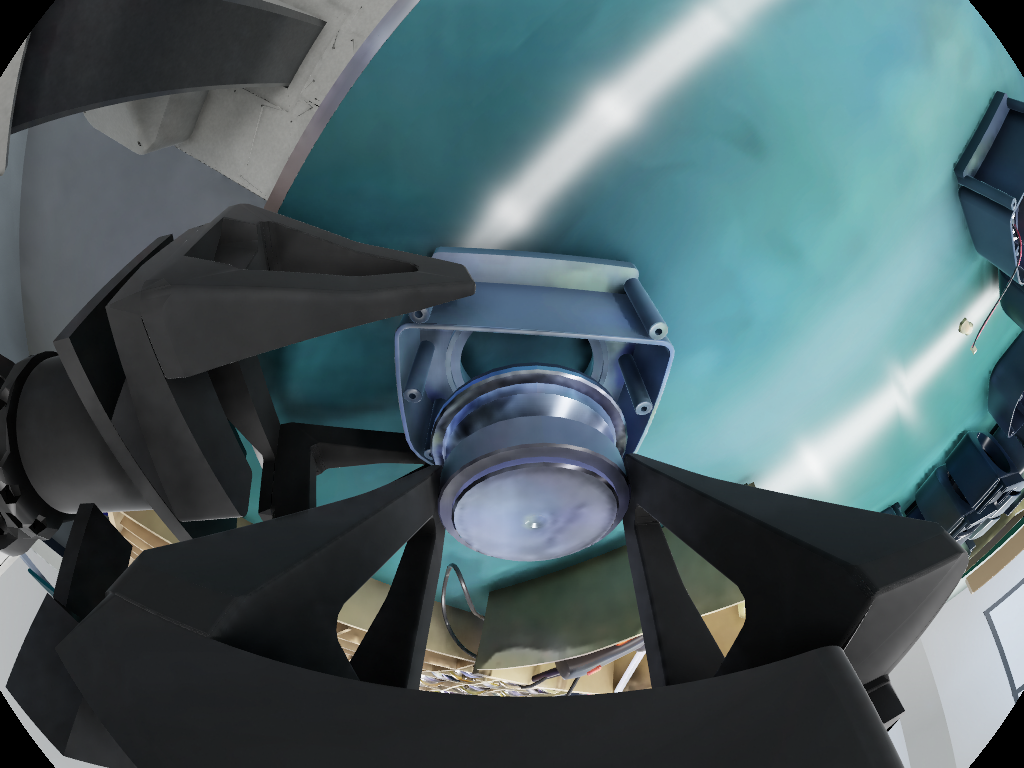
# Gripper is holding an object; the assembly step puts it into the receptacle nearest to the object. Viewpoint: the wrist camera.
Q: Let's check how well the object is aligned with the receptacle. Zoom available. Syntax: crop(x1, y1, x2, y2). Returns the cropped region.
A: crop(210, 120, 770, 680)
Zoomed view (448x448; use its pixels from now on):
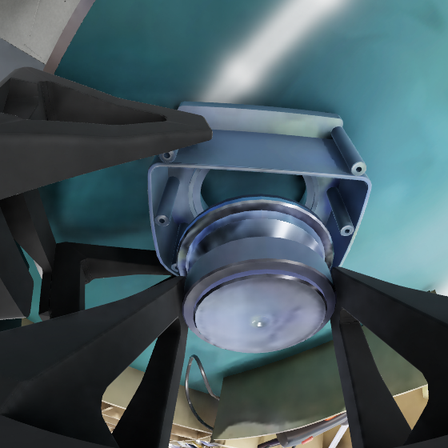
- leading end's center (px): (255, 258)
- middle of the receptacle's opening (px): (255, 236)
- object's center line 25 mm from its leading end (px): (260, 318)
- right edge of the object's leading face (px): (329, 252)
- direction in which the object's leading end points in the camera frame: [-0.03, -0.58, 0.81]
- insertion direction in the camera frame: [0.00, -0.62, 0.79]
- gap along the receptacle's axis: 14.4 mm
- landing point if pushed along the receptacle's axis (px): (253, 230)
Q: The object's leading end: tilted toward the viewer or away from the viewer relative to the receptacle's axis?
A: away
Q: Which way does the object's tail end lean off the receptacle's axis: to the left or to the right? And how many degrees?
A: right, 2°
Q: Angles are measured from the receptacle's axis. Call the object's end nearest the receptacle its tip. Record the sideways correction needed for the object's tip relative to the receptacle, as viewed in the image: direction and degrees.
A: Right, 2°
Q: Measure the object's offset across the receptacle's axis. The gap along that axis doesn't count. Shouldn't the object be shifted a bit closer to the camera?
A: No
